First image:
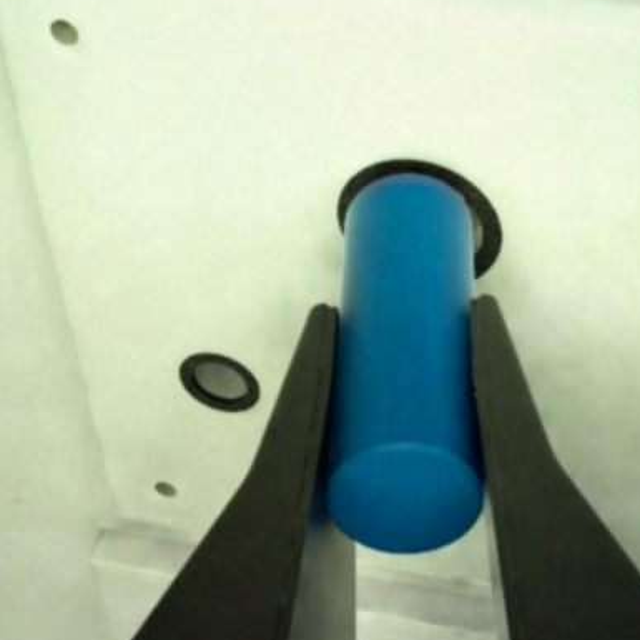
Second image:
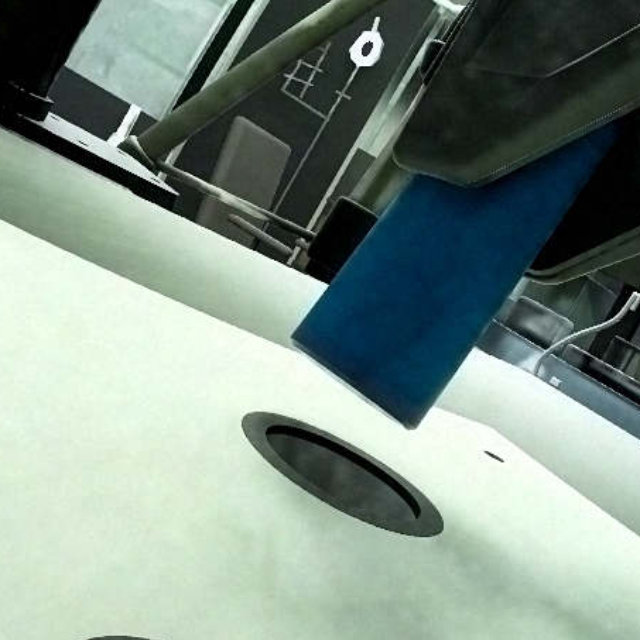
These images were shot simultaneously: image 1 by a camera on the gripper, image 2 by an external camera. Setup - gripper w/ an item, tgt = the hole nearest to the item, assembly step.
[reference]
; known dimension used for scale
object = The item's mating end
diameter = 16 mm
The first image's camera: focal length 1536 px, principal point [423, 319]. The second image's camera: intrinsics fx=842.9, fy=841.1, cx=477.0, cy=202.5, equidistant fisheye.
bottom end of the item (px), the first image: [408, 224]
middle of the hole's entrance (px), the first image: [418, 226]
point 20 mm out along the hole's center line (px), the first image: [381, 331]
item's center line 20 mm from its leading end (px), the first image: [407, 323]
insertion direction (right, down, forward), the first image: [0.23, -0.69, 0.69]
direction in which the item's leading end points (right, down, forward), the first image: [0.00, -0.63, 0.78]
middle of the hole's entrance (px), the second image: [343, 471]
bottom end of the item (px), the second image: [349, 388]
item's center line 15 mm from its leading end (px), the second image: [433, 273]
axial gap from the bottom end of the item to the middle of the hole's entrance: 6.7 mm
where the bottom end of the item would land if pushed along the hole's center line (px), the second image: [319, 442]
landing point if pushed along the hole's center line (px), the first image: [420, 191]
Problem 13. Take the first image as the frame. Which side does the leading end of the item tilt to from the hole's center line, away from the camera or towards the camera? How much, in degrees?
9° away
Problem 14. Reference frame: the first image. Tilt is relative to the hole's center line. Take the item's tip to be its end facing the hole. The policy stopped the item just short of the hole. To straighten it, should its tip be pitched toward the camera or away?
Its tip should be pitched toward the camera.
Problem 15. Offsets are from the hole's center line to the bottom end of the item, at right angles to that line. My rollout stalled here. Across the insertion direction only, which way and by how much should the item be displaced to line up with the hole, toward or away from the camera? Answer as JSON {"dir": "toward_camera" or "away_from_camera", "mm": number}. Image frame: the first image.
{"dir": "away_from_camera", "mm": 6.0}
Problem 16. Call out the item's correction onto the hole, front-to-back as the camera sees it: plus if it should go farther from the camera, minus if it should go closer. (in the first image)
+6.0 mm
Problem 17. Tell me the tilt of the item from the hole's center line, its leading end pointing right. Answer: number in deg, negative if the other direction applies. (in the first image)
-11
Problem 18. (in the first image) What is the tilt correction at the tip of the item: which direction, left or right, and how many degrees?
Right, 11°
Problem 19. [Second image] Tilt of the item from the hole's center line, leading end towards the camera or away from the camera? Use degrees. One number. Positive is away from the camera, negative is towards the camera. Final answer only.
-13
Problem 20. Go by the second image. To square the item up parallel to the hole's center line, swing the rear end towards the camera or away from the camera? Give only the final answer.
towards
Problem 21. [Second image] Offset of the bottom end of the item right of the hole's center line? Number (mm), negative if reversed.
-3.6
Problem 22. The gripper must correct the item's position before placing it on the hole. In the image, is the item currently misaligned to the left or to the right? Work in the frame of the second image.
To the left
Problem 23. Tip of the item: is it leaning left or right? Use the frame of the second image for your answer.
Left.
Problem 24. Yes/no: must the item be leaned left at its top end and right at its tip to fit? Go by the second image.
yes
